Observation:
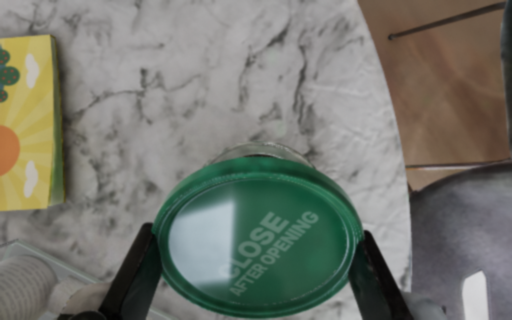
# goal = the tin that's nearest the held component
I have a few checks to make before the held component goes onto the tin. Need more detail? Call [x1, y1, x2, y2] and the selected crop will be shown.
[130, 10, 440, 320]
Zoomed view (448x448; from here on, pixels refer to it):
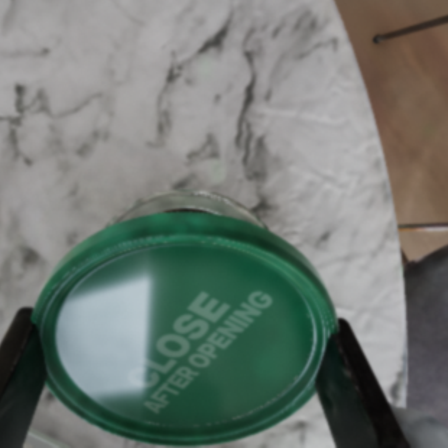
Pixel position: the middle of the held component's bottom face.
[183, 339]
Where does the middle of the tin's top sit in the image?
[185, 293]
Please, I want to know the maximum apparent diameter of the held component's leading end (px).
297
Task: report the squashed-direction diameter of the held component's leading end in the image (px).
216
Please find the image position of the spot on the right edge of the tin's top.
[292, 294]
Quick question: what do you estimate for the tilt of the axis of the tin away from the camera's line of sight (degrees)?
14
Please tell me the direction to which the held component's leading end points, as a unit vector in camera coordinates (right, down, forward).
[0.00, -0.50, 0.87]
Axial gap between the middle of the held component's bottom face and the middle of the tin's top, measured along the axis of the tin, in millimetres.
Hard to tell when looking along the axis: about 27 to 44 mm. A side view would help.
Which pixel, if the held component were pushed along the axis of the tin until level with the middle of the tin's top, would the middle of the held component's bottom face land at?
[185, 303]
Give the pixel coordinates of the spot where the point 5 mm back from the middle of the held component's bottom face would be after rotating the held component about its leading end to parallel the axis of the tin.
[183, 346]
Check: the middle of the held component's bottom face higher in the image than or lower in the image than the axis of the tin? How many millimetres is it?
3.9 mm lower
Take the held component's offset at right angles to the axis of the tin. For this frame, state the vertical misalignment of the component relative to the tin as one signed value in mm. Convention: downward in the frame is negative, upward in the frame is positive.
-3.9 mm
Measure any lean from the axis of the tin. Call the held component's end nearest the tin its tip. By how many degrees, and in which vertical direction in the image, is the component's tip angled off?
27° up
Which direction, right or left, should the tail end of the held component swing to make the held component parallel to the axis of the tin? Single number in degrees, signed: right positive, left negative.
-1
